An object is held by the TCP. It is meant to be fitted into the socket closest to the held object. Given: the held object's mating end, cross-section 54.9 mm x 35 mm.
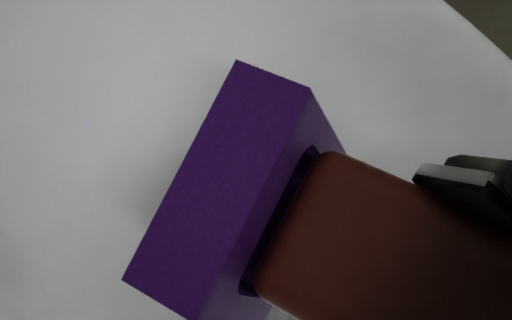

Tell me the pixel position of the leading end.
[291, 221]
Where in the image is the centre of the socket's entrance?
[285, 224]
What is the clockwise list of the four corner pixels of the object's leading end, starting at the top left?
[315, 149], [330, 173], [269, 288], [246, 278]
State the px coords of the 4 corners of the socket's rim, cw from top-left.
[309, 138], [328, 166], [263, 298], [232, 293]
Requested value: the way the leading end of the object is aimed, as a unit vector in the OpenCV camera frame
[-0.83, -0.39, 0.40]
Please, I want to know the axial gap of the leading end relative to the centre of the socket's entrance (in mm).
2.2
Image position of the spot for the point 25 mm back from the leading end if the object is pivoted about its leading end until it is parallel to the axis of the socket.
[356, 253]
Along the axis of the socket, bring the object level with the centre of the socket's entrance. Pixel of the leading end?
[285, 219]
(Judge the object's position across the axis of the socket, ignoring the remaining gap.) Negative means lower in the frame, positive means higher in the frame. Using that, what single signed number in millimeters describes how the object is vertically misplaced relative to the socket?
+1.6 mm
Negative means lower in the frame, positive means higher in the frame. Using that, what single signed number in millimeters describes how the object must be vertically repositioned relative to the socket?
-1.6 mm
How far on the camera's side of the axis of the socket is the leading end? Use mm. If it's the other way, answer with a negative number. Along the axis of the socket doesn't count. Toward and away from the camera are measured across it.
1.7
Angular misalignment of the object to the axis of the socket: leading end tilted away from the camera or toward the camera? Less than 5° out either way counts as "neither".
neither
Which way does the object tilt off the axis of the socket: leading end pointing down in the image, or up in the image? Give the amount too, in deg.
1° up
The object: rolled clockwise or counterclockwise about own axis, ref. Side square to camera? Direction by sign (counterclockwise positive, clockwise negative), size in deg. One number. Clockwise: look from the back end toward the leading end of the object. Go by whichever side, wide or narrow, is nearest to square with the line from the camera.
-5
